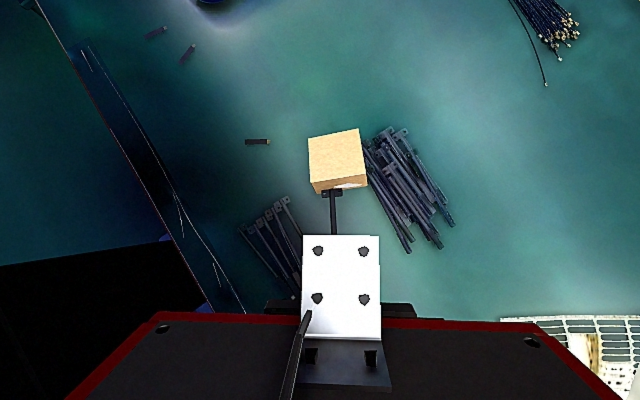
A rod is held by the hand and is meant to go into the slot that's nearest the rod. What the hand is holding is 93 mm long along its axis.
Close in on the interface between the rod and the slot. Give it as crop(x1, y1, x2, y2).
crop(280, 140, 380, 240)
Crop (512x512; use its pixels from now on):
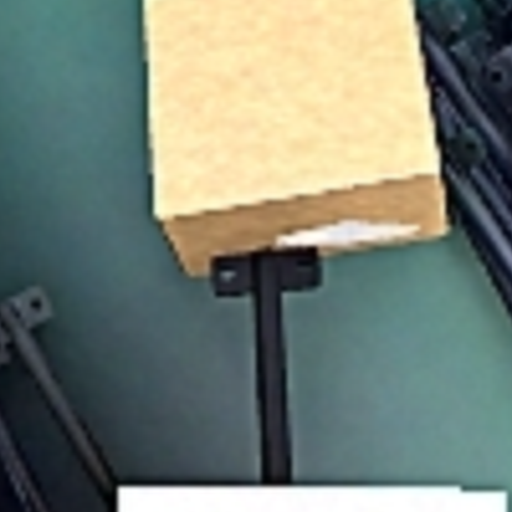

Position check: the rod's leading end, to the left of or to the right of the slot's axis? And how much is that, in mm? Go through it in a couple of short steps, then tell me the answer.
Leading end at (264, 251), slot at (347, 233)
Gap along the axis ≈ 1.2 mm
Pushed straight in, it lands at (264, 245)
Its miss has a component of 83.9 px to the left
Scale that way ≈ 6.02 px/mm
Offset = 83.9 / 6.02 = 13.9 mm
So: 13.9 mm left

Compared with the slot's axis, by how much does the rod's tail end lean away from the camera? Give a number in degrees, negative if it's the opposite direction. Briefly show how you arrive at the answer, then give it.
Leading end at (264, 251)
30 mm back along its center line: (273, 416)
If it were straight, that would be at (279, 417)
The difference has a component of 1.6 px nearer to the camera
At about 2.49 px/mm, that's 1.6 / 2.49 = 0.6 mm
Its tail end leans asin(0.6 / 30) = 1° that way, so its leading end points further from the camera
So: -1
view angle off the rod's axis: 59 degrees
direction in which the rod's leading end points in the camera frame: [-0.02, -0.88, 0.48]
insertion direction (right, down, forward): [-0.06, -0.88, 0.46]
